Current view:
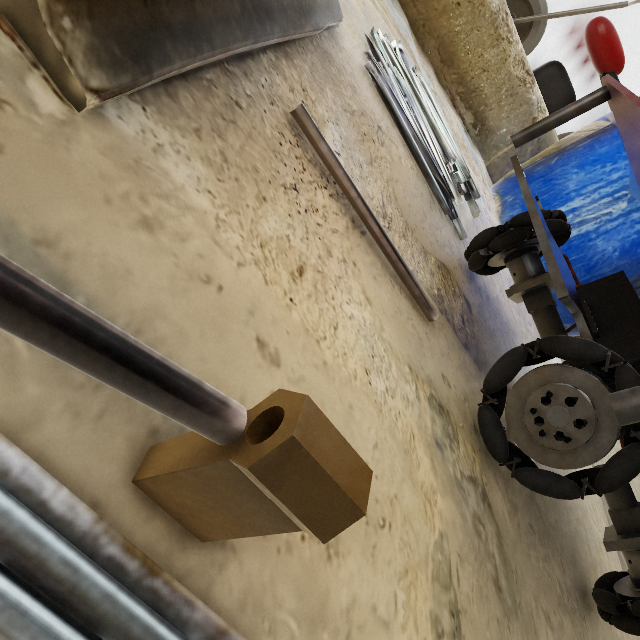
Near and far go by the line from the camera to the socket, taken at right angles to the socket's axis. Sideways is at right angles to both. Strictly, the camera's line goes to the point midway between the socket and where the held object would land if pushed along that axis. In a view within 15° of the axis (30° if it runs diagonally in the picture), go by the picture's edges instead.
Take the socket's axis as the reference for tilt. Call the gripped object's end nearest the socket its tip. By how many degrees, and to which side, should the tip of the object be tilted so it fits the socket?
11° to the left

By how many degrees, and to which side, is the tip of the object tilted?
11° to the right

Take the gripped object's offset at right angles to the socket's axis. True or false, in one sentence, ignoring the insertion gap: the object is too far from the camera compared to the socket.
True, it is too far from the camera.

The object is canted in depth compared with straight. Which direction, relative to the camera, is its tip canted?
Away from the camera

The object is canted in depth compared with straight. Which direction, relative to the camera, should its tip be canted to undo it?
Toward the camera

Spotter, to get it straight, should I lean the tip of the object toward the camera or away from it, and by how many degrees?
Toward the camera, 12°

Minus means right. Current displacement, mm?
6 mm

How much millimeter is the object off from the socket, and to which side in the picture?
6 mm to the left
